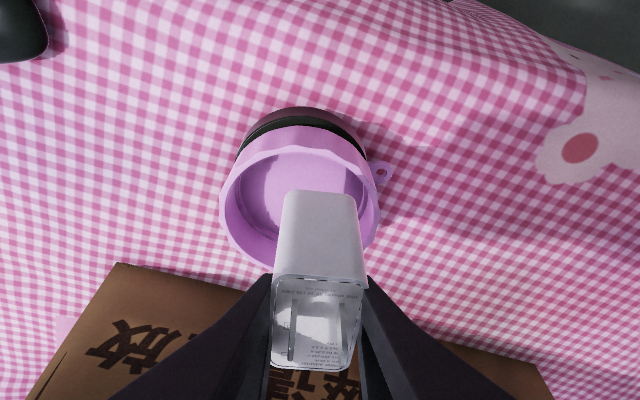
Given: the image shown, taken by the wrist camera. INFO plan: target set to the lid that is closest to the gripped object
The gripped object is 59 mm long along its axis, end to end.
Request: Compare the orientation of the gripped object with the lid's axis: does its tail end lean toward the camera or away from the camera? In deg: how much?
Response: Toward, 1°
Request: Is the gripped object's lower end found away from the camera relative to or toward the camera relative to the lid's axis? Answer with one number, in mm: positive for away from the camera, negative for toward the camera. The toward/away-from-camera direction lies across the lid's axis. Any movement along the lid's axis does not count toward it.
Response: -4.7
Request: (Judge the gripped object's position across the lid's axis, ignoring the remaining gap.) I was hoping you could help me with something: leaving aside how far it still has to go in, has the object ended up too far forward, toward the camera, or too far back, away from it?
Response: forward
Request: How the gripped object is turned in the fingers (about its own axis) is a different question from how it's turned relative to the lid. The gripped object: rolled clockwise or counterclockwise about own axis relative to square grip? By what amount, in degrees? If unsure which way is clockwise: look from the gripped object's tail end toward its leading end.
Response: Clockwise, 6°
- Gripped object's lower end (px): (315, 234)
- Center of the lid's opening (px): (299, 218)
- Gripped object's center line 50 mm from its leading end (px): (313, 347)
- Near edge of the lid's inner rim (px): (302, 151)
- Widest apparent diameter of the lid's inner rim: 149 px
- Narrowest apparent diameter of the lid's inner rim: 119 px
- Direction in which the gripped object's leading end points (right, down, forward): [0.00, -0.54, 0.84]
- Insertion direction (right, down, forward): [0.01, -0.55, 0.83]
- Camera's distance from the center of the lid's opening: 16.1 cm
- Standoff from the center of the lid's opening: 15.8 mm
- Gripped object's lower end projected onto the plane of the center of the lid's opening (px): (316, 210)
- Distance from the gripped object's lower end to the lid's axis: 8.3 mm
